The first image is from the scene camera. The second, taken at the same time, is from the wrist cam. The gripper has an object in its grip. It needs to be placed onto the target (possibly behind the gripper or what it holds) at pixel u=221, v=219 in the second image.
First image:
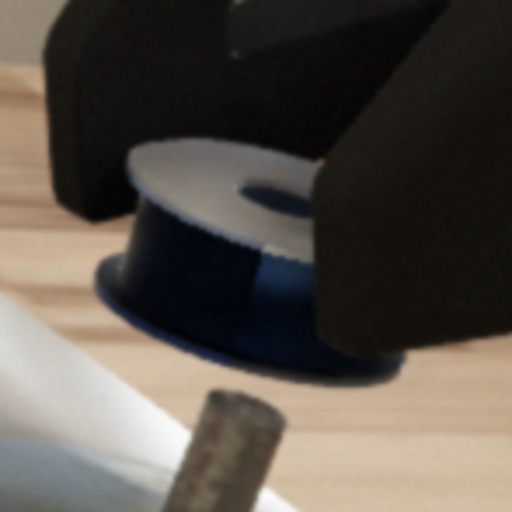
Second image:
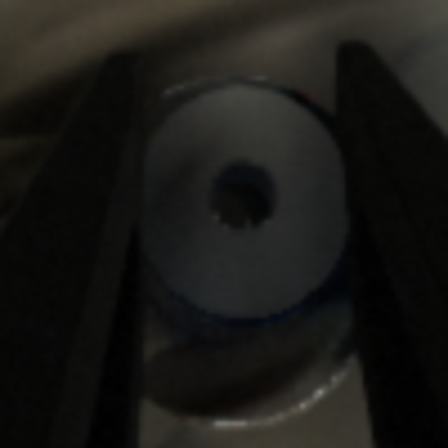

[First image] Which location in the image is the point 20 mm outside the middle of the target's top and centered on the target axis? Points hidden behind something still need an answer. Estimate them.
(354, 136)

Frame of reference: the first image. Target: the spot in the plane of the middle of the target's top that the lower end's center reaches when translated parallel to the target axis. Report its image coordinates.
(222, 390)

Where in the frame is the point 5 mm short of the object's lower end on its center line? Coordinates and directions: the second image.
(242, 203)

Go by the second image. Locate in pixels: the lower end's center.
(242, 213)

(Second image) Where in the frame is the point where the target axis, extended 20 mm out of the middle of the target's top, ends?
(203, 183)

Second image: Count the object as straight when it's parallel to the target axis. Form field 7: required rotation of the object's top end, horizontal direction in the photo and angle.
Left, 4°

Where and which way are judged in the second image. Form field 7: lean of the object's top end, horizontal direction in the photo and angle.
Right, 4°

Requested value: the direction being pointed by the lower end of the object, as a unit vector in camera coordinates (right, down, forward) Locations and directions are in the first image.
[-0.29, 0.91, 0.31]

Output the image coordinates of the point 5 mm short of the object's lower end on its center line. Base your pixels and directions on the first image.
(269, 252)

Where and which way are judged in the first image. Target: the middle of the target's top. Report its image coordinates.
(247, 409)

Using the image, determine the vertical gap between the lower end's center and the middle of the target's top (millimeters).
5 mm

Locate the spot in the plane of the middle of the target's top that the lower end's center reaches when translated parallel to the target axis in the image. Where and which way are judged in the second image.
(245, 221)

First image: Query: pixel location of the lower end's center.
(248, 322)

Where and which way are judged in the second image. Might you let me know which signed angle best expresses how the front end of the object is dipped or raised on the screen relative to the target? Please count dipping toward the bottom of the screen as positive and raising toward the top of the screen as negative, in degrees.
+2°

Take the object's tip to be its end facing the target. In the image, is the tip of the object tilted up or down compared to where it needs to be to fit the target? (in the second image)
down

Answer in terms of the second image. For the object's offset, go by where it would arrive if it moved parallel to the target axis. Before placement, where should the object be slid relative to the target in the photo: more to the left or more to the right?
It should be slid more to the left.

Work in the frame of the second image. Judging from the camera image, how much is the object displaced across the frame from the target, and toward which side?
3 mm toward the right

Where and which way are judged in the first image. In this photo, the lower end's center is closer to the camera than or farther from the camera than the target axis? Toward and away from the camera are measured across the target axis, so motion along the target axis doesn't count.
Farther

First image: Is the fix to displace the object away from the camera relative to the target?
No
